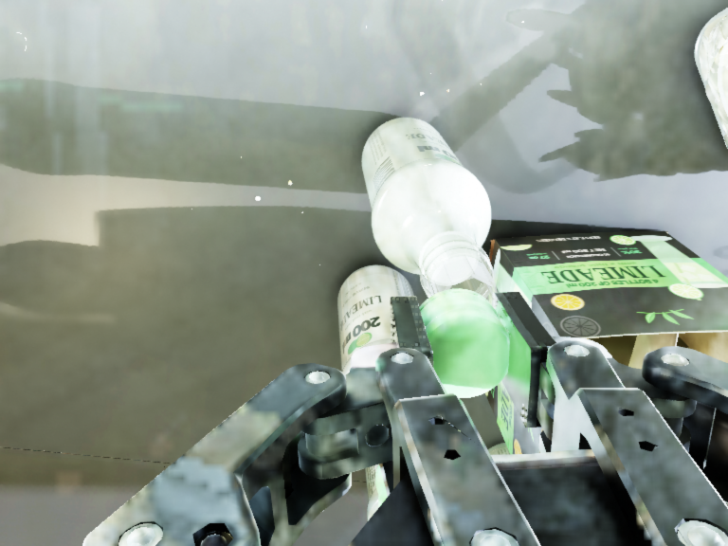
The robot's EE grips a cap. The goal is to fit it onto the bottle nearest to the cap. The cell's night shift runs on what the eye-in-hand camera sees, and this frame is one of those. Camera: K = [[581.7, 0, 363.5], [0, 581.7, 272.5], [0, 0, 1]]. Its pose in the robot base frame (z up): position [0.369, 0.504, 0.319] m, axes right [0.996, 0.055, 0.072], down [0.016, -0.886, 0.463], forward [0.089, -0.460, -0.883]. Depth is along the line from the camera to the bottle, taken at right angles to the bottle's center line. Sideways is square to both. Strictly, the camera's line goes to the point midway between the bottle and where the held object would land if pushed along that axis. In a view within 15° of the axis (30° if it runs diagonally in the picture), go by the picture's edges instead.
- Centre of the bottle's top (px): (468,302)
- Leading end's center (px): (454,327)
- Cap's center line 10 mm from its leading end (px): (460,345)
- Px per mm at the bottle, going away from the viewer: 2.6
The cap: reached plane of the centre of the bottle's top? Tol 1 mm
No
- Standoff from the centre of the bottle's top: 18.1 mm
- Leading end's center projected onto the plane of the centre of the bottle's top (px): (442,296)
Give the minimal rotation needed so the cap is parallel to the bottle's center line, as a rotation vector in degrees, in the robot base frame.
[5, 2, 0]
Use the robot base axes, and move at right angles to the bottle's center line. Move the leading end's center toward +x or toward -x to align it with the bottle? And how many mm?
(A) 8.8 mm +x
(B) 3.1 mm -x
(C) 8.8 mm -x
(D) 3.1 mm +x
A
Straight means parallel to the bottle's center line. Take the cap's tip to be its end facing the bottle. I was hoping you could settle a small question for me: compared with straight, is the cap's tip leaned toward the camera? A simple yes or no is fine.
No
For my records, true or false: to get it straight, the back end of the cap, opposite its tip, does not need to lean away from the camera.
False
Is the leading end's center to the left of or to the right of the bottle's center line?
Left
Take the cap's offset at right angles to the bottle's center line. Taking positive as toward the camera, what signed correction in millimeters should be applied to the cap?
-5.6 mm
